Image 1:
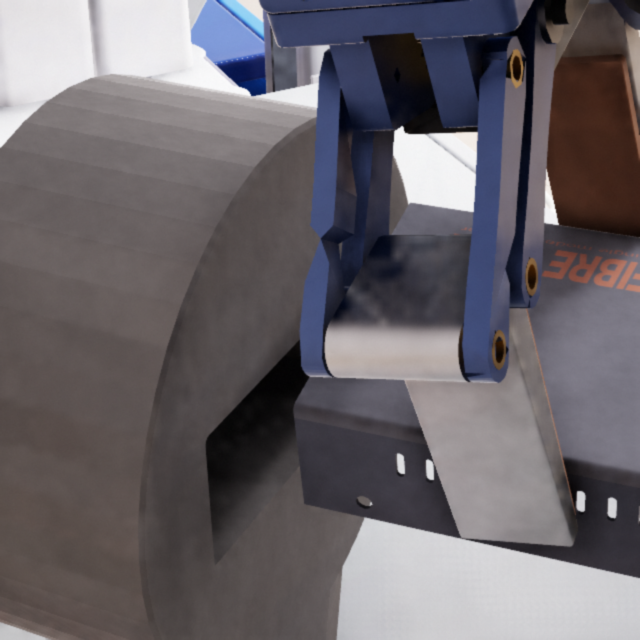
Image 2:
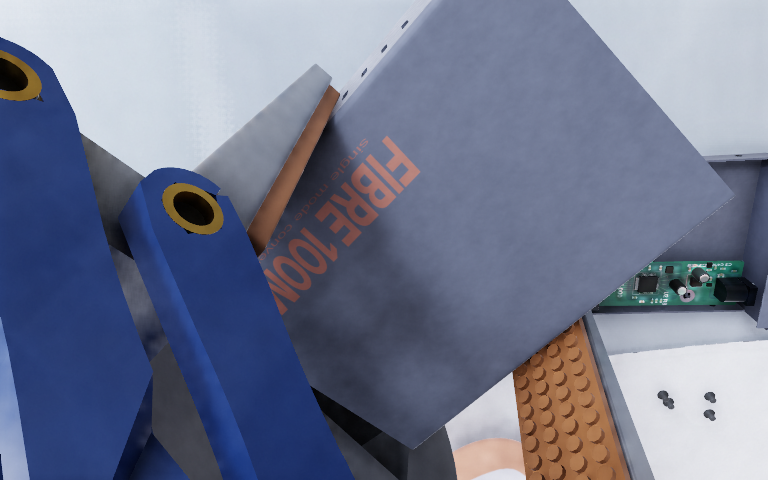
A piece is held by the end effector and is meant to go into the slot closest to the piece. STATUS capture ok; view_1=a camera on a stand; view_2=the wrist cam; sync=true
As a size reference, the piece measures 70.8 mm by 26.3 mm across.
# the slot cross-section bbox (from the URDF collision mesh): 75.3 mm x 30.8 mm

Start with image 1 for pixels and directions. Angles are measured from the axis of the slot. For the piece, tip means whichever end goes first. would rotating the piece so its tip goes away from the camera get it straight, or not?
yes
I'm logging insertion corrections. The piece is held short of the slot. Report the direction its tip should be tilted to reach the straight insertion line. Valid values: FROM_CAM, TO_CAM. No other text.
FROM_CAM
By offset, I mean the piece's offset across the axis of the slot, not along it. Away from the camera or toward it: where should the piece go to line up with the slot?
Toward it
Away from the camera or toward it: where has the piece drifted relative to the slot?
Away from it
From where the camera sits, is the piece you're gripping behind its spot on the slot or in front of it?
Behind
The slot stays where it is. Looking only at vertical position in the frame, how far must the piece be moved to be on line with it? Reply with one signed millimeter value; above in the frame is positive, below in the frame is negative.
-15.6 mm
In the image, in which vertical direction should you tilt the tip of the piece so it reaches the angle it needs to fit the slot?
Up
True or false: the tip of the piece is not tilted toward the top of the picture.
True
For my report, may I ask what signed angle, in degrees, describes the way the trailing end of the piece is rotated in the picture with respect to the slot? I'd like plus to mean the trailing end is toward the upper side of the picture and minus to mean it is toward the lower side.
+3°
